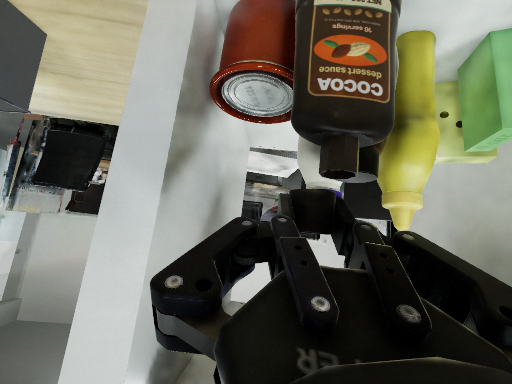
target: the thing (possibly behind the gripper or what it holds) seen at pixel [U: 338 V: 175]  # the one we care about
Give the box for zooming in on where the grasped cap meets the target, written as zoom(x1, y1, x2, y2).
zoom(190, 110, 350, 270)
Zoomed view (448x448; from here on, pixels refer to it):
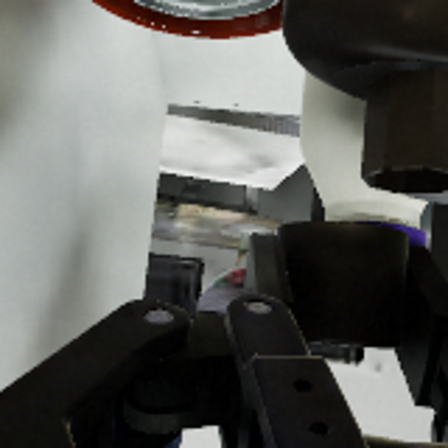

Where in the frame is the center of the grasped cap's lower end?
(341, 230)

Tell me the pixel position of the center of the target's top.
(414, 182)

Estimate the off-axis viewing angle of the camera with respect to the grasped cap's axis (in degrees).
82.6

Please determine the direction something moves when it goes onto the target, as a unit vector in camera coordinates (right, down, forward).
[0.12, -0.98, 0.18]

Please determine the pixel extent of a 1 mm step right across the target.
4.4

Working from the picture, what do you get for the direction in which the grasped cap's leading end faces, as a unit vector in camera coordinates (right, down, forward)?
[0.09, -0.99, 0.11]

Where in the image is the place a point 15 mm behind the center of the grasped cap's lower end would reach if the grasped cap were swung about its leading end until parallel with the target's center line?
(337, 293)

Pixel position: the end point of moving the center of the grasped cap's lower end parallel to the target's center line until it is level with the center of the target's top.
(345, 176)

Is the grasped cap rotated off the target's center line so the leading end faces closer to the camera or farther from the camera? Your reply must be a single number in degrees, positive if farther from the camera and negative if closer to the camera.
-4.2

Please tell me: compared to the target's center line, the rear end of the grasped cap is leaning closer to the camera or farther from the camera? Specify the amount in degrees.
4.2° farther
